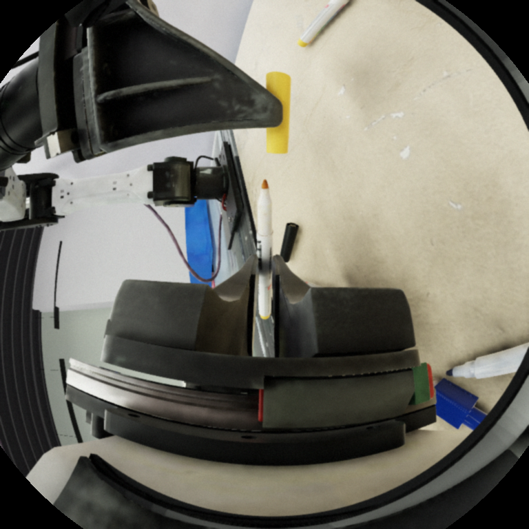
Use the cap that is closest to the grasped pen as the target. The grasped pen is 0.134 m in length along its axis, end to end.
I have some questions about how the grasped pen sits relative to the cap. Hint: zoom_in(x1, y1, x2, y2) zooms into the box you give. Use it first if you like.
zoom_in(210, 100, 340, 230)
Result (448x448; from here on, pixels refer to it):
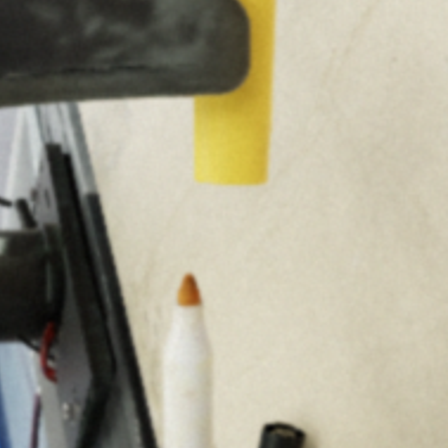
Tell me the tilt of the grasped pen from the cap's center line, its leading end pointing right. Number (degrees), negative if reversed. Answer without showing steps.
0
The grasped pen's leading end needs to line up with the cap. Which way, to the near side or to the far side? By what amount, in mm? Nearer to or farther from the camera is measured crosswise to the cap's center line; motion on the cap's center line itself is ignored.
Hard to tell from this view: probably between 6 mm to the near side and 8 mm to the far side. I'd look again from closer, or from another side.
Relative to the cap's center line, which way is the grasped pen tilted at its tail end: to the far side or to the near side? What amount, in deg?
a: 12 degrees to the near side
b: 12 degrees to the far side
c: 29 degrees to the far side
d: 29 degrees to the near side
b
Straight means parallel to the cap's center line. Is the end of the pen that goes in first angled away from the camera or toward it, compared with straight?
toward
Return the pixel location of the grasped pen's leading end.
(189, 273)
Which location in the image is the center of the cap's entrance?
(231, 180)
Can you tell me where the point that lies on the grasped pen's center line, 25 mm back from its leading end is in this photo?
(189, 410)
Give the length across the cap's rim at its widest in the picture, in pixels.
64 px
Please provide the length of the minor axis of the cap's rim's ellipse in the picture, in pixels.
7 px
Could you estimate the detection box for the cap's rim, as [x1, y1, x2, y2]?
[199, 177, 263, 184]
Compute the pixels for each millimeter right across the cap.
6.8
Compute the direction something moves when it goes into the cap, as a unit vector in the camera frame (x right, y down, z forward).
[0.00, -0.81, -0.58]
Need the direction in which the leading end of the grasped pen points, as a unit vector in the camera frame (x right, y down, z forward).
[0.00, -0.67, -0.74]
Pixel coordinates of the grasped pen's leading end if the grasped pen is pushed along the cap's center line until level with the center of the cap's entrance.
(189, 184)
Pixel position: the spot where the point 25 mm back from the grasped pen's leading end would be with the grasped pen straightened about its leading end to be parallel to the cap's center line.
(188, 427)
